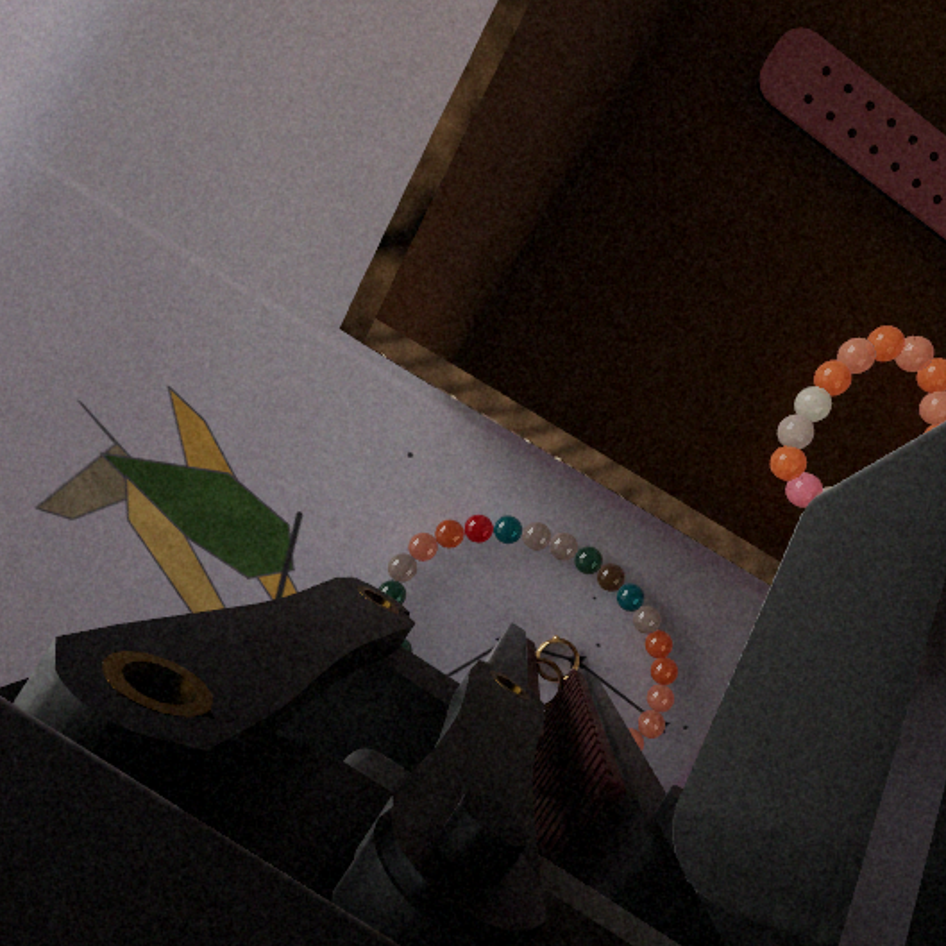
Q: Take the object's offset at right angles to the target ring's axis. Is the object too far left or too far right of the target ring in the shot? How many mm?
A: Left, 5.7 mm

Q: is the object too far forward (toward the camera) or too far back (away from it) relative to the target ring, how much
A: too far forward, 3.6 mm

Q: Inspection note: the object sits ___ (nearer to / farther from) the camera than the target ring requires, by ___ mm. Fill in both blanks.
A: Nearer to, 3.6 mm
